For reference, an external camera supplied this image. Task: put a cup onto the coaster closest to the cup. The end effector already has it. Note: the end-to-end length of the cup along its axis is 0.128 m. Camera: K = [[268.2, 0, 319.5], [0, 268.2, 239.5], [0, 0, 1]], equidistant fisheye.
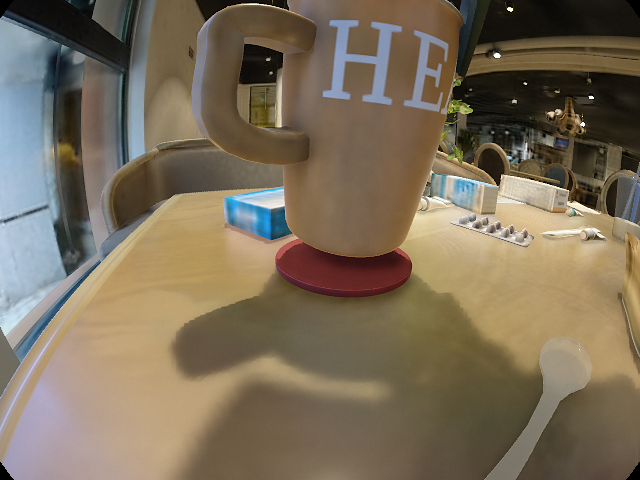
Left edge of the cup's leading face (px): x=287, y=215
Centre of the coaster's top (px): x=344, y=254
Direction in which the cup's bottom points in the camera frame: [-0.09, 0.85, 0.52]
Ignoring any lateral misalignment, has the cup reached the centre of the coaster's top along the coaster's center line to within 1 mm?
No
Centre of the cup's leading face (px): x=346, y=223
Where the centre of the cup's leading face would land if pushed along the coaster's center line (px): x=344, y=253
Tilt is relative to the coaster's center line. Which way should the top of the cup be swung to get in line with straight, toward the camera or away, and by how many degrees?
Away from the camera, 11°
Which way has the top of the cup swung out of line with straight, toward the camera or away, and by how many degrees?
Toward the camera, 11°
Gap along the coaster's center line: 20.2 mm
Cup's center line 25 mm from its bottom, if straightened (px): x=348, y=183
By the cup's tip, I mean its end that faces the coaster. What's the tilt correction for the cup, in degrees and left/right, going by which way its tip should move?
5° right
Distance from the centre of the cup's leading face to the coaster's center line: 1.7 mm
